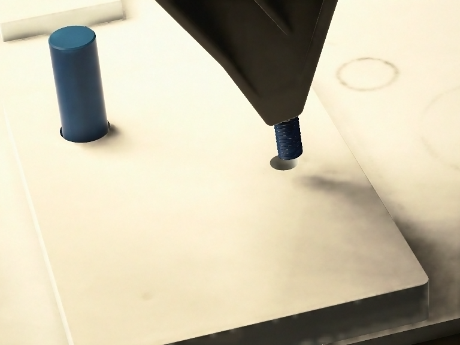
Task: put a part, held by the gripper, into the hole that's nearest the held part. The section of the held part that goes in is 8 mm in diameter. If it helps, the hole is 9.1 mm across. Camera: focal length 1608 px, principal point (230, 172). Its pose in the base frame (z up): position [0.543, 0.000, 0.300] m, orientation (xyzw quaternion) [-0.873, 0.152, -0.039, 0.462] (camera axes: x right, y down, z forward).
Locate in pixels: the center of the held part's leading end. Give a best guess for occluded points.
(290, 153)
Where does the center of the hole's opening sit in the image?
(284, 161)
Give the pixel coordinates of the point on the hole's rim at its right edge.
(298, 161)
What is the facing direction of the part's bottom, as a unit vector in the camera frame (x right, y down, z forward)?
[0.13, 0.83, 0.54]
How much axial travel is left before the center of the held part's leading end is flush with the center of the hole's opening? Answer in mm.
8.9 mm
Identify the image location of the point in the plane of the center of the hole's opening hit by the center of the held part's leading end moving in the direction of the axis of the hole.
(291, 176)
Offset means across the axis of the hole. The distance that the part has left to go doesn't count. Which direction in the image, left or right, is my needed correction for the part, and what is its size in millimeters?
Left, 2.2 mm
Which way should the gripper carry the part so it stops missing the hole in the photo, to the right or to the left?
It should carry it to the left.
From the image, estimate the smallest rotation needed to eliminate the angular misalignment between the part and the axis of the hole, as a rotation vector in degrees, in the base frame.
[3, 3, 0]
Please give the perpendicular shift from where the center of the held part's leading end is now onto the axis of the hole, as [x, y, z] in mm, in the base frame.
[0.4, 8.7, 0.0]
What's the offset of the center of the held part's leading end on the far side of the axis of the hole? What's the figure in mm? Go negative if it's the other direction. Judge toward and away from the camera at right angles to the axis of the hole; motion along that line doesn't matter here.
-8.4
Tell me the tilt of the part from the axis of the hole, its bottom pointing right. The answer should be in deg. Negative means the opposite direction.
3.4
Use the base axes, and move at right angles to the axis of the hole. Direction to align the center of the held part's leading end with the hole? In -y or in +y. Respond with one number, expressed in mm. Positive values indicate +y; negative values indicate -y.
8.7
